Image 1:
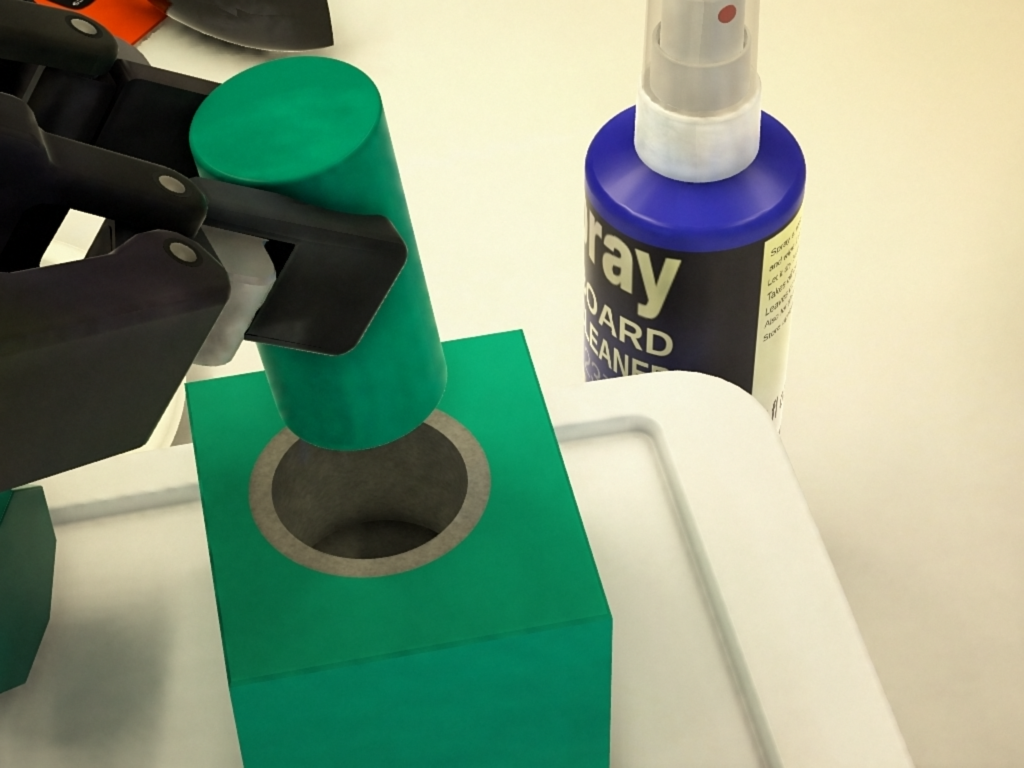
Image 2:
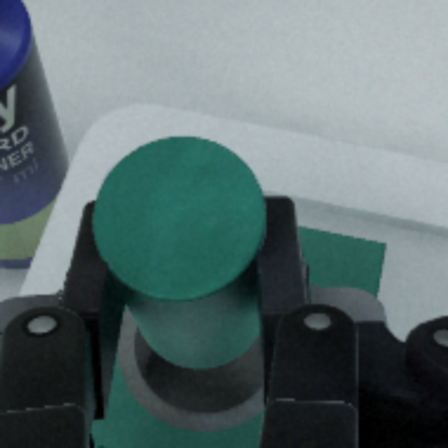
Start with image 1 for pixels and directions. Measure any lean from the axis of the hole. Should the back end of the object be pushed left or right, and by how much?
Right, 7.3°

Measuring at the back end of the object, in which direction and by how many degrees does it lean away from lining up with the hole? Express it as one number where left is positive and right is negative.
+7.3°
